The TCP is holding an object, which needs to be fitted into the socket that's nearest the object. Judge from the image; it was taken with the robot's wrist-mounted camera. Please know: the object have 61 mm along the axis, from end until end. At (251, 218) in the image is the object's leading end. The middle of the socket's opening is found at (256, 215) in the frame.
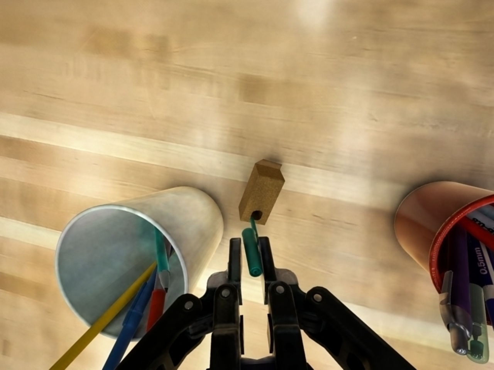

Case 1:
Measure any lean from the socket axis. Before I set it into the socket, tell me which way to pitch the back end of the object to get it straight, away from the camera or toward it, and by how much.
Away from the camera by 7°

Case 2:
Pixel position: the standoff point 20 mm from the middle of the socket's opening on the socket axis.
(260, 231)

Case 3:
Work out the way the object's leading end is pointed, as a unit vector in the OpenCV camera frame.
[-0.09, -0.41, 0.91]

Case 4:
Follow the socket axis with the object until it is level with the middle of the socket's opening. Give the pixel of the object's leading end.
(251, 216)
